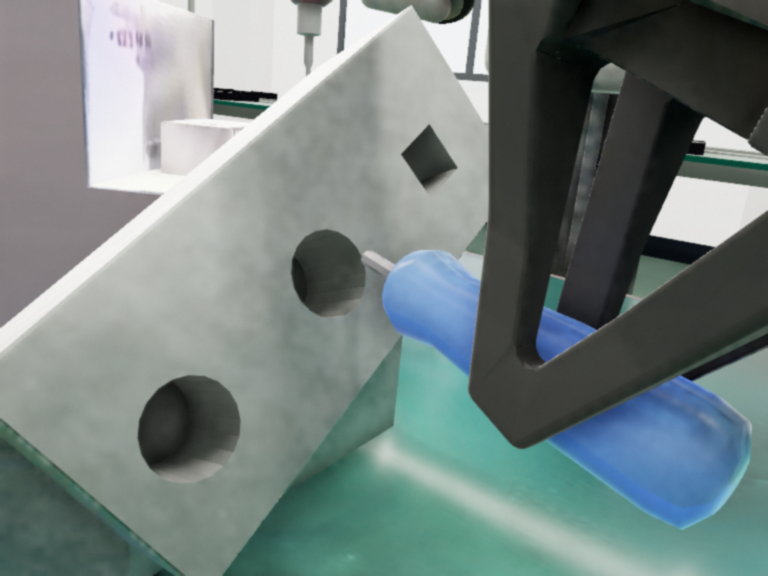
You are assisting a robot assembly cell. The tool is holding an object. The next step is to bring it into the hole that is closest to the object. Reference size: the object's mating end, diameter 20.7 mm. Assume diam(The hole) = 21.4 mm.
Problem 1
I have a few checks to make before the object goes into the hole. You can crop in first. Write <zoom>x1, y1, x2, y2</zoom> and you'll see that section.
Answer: <zoom>240, 100, 520, 380</zoom>
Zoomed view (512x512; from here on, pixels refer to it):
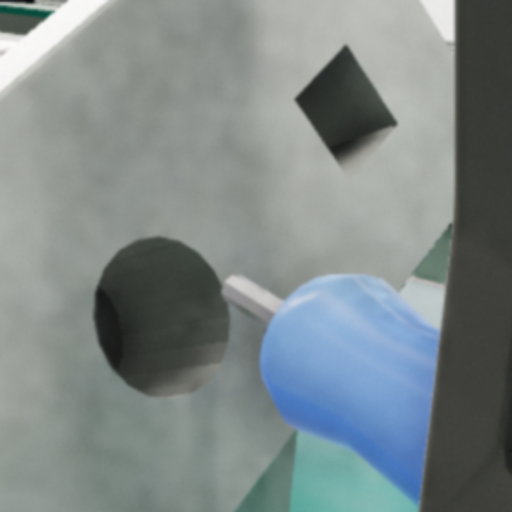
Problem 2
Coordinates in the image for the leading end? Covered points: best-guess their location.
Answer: (233, 288)
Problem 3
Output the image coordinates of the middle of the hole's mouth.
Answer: (164, 317)
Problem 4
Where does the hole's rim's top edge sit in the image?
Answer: (147, 236)
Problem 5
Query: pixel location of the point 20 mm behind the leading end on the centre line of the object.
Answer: (335, 352)
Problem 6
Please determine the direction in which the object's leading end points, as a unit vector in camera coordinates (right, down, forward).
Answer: [-0.63, -0.41, 0.66]
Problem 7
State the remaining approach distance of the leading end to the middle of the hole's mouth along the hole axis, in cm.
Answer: 0.6 cm
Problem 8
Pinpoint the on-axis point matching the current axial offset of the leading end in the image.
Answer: (192, 311)
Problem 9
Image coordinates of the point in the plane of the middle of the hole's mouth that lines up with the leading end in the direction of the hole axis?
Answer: (204, 294)
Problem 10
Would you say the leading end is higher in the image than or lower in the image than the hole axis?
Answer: higher
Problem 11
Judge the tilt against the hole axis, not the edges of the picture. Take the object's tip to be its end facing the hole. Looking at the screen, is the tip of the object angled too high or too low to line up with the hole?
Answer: Too high
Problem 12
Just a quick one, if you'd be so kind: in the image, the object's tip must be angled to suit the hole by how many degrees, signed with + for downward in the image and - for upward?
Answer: +30°
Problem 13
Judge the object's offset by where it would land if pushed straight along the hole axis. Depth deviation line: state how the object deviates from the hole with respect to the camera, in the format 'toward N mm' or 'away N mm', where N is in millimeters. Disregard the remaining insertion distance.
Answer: away 7 mm
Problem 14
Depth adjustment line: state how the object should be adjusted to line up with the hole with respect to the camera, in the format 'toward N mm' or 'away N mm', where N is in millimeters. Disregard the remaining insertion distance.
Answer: toward 7 mm
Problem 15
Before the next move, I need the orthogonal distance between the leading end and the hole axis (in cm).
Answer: 0.7
